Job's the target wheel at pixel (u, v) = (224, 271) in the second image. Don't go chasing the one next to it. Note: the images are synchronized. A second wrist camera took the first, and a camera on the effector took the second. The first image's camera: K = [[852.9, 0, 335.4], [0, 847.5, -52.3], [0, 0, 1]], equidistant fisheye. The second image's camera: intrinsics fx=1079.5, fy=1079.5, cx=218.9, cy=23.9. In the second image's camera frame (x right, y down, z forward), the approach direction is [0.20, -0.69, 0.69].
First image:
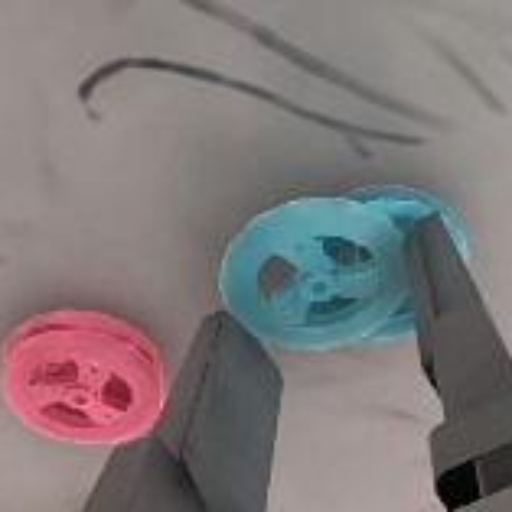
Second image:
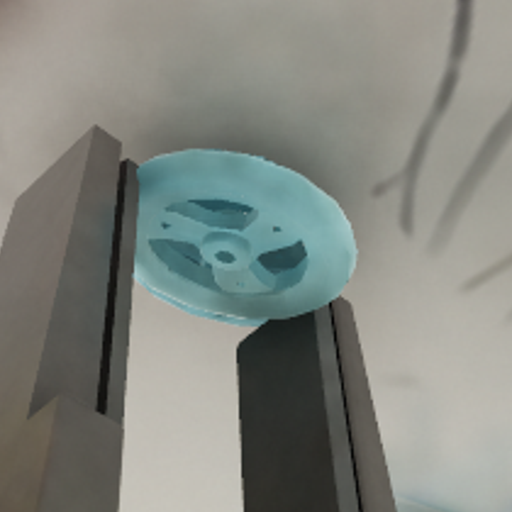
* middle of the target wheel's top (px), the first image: [382, 284]
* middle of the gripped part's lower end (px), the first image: [315, 267]
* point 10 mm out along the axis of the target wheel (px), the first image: [394, 325]
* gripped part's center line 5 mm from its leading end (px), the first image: [319, 288]
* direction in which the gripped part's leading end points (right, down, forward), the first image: [-0.14, -0.32, 0.94]
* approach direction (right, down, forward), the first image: [-0.14, -0.33, 0.93]
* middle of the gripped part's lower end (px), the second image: [233, 222]
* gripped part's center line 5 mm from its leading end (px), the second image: [225, 257]
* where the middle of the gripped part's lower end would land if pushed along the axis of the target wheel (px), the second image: [234, 218]
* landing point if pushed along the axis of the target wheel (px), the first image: [315, 265]
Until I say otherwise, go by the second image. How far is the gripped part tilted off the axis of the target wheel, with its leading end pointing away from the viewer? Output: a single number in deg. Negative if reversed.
1
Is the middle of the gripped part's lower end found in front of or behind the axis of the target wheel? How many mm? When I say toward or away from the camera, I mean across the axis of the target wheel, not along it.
in front, 12.4 mm
